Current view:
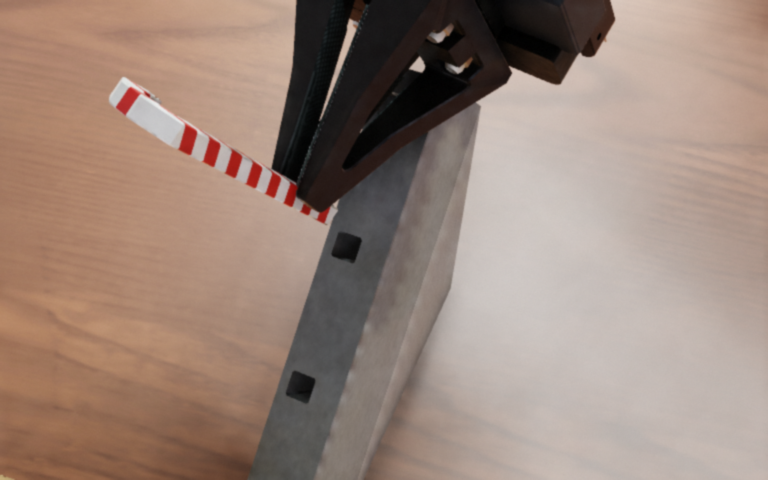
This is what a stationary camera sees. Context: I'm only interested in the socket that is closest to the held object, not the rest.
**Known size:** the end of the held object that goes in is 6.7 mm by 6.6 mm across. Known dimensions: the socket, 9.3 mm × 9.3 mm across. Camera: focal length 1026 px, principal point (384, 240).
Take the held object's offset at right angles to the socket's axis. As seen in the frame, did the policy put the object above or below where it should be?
Above
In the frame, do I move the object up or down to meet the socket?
down
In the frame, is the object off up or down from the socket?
up
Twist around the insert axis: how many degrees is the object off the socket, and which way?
16.3°, clockwise
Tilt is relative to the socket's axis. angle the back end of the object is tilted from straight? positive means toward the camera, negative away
-4.3°
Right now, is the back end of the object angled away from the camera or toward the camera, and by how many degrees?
Away from the camera, 4.3 degrees
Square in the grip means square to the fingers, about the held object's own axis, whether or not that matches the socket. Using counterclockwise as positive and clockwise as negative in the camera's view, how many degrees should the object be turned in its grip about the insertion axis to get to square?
+7.8°
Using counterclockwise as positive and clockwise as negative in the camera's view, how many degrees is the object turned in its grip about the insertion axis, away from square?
-7.8°
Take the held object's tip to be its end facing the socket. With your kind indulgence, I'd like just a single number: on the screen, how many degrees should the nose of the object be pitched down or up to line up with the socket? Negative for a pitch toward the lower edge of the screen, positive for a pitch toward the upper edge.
+6.5°
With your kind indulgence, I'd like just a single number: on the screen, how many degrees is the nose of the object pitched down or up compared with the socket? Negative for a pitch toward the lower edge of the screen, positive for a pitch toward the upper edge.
-6.5°
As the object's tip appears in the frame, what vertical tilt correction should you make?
Tip tilted up
